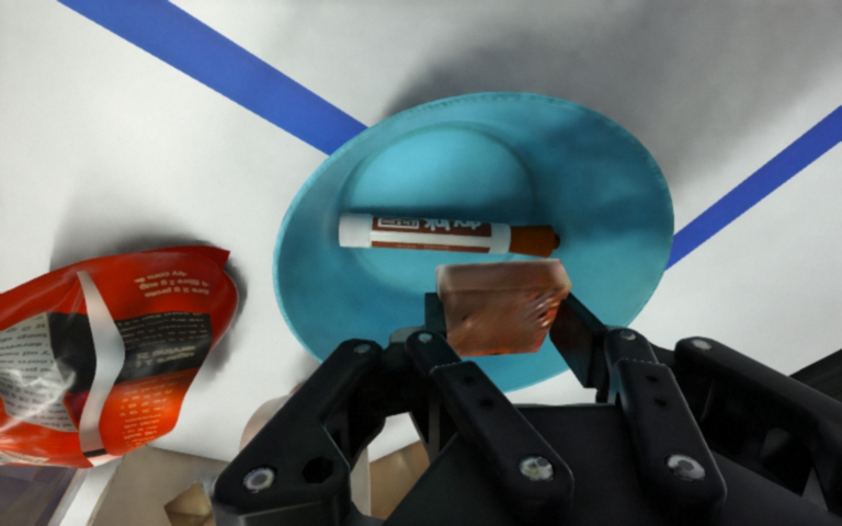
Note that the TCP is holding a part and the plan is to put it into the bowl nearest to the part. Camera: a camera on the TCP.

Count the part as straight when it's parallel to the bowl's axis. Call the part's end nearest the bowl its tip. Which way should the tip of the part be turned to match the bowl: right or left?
Left
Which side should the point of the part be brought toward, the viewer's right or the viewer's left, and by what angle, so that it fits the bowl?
The viewer's left, 2°
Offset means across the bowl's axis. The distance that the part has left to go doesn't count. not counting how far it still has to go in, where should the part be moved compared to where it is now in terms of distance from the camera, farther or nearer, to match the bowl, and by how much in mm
farther, 1.8 mm
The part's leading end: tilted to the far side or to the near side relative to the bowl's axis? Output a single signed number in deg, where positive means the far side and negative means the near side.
-1
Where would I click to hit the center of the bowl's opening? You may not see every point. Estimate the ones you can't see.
(473, 294)
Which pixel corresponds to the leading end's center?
(492, 297)
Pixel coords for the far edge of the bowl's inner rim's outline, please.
(502, 390)
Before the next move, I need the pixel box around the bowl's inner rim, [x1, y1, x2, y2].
[280, 102, 667, 397]
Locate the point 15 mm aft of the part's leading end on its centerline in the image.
(499, 324)
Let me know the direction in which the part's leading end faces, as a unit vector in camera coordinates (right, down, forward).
[-0.05, -0.67, 0.74]
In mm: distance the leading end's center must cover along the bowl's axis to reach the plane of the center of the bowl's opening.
6.9 mm
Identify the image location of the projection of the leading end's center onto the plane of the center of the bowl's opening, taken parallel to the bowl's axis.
(489, 287)
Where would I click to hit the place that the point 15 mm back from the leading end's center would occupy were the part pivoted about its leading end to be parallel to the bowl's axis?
(500, 323)
